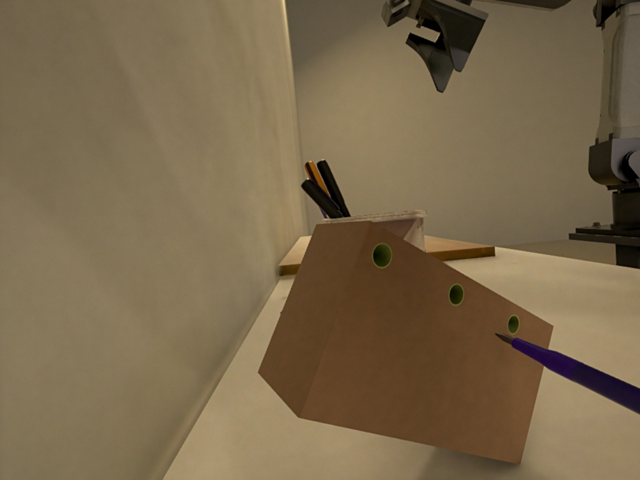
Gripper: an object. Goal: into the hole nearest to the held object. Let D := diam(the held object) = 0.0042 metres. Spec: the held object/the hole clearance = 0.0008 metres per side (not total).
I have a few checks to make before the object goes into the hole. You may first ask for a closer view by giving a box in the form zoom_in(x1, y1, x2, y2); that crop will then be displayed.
zoom_in(390, 190, 640, 440)
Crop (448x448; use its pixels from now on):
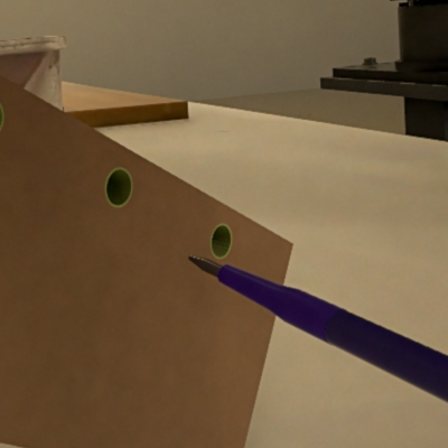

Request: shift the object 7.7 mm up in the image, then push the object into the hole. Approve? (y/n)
No. Tilt the object's rear end 9° up in the image and 6° away from the camera, pivoting on its leading end. Then make that move, and slide it straight in.

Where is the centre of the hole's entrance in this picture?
(119, 187)

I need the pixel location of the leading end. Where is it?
(190, 257)

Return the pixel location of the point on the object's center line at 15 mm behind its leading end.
(297, 308)

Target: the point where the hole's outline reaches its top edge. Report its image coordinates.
(122, 169)

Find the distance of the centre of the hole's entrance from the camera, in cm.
10.5 cm

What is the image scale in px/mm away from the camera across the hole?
4.4

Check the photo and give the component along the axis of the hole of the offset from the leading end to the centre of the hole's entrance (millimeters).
13.2

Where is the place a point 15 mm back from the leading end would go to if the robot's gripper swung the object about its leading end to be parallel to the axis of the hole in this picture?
(309, 289)

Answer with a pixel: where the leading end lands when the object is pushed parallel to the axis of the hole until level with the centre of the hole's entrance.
(112, 236)

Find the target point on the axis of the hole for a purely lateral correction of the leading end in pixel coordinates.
(197, 201)
